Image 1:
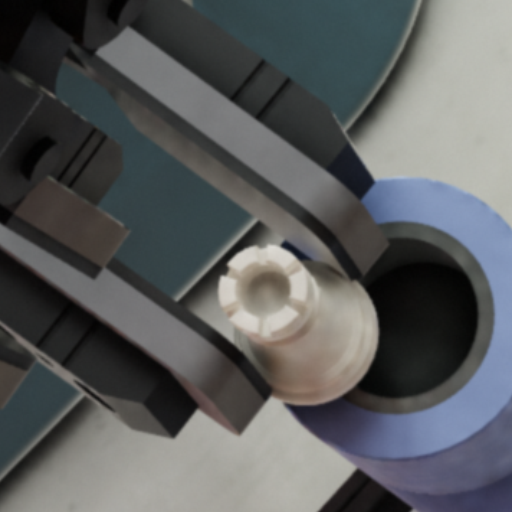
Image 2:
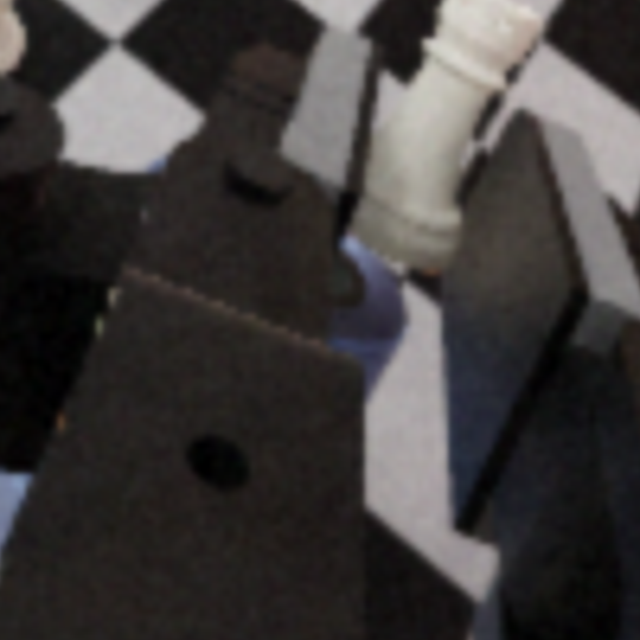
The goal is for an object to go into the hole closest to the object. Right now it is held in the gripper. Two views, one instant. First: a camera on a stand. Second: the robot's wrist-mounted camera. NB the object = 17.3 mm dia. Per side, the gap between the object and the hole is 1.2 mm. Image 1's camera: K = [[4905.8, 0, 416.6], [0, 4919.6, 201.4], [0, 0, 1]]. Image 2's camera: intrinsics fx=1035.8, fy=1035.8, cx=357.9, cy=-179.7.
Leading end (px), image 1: (308, 335)
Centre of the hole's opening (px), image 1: (398, 317)
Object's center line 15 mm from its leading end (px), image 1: (285, 311)
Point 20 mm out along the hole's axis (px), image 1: (368, 289)
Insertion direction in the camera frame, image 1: [0.17, 0.19, 0.97]
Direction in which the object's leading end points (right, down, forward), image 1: [0.16, 0.21, 0.96]
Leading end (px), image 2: (378, 226)
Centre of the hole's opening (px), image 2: (278, 239)
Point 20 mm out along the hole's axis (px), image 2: (363, 88)
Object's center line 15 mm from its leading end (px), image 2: (442, 107)
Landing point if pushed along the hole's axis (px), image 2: (340, 295)
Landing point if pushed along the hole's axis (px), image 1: (322, 346)
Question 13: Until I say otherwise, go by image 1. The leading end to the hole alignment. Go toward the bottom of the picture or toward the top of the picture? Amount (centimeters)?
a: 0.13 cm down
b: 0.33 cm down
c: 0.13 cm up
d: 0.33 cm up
d
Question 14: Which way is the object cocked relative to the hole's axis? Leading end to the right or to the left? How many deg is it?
1 degree left
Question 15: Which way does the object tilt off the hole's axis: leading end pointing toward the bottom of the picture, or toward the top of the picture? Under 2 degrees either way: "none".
none
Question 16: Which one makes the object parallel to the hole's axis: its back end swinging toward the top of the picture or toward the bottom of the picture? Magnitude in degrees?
1 degree down
